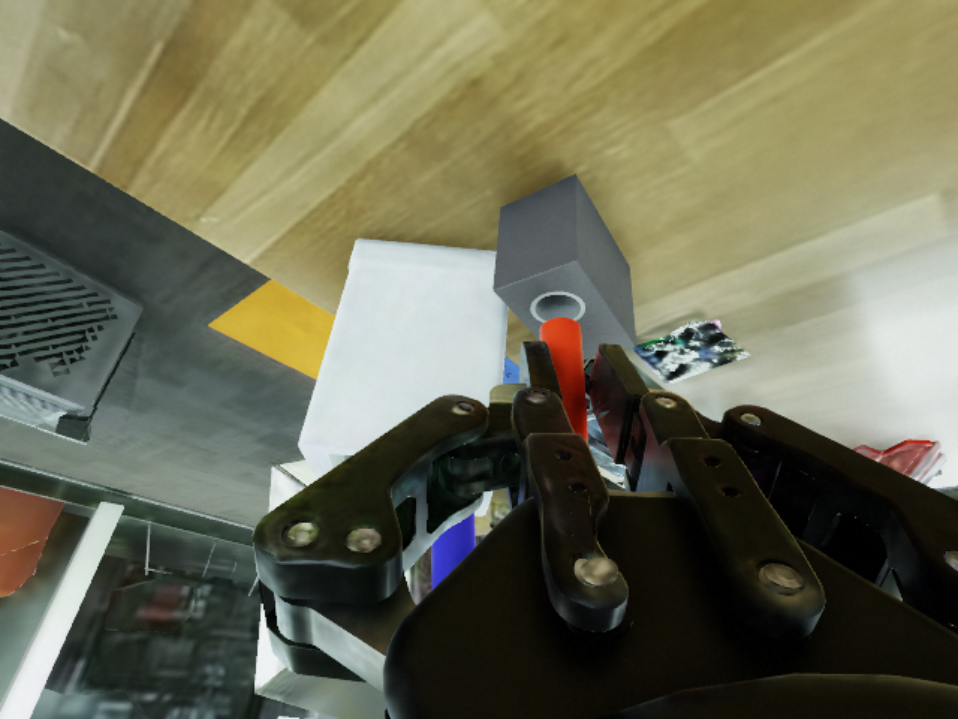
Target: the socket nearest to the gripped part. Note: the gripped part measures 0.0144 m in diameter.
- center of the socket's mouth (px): (557, 309)
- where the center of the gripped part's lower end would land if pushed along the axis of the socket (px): (560, 315)
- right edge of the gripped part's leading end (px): (580, 328)
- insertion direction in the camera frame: [0.09, -0.85, 0.53]
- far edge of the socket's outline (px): (557, 322)
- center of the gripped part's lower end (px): (560, 328)

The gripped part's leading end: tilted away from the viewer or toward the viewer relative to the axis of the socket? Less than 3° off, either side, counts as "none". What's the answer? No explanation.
none

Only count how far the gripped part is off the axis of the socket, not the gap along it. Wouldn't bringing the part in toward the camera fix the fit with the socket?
Yes
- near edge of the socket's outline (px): (557, 294)
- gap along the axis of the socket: 6.1 mm
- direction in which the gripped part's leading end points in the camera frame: [0.04, -0.86, 0.51]
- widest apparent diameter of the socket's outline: 46 px
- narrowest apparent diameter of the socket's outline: 28 px

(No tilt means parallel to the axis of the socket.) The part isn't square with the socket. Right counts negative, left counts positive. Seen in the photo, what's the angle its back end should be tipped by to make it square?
2.7°

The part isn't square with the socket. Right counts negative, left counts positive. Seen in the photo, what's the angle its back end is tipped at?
-2.7°
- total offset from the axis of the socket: 3.7 mm
